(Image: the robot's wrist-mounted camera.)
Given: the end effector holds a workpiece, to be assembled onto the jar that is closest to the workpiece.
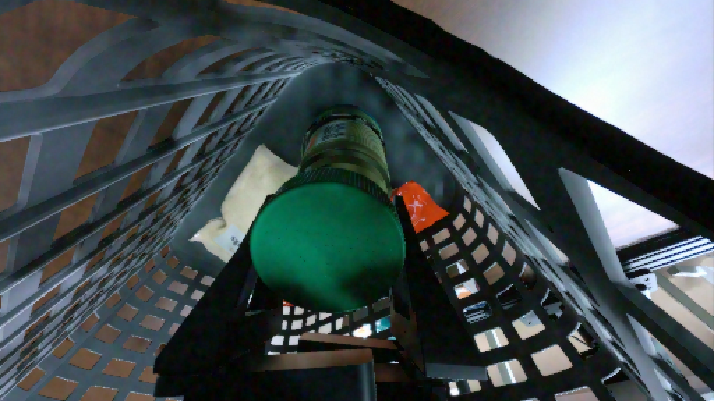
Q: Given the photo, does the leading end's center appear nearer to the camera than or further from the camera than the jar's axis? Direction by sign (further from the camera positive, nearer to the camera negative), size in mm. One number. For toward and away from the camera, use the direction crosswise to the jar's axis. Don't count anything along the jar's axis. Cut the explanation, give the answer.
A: -7.3
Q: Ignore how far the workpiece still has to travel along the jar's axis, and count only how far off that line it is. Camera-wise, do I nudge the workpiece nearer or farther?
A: farther
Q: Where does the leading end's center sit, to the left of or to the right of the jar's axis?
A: left
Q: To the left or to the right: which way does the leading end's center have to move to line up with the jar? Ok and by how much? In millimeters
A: right, 3.6 mm
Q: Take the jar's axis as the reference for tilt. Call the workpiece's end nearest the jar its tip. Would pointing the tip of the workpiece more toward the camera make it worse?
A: No
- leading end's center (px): (332, 232)
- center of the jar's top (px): (341, 204)
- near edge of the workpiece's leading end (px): (339, 167)
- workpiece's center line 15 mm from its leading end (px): (328, 249)
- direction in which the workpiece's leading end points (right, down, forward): [0.00, -0.37, 0.93]
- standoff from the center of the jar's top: 32.1 mm
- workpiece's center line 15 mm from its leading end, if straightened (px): (329, 257)
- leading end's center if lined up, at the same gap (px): (338, 243)
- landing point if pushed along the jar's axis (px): (337, 195)
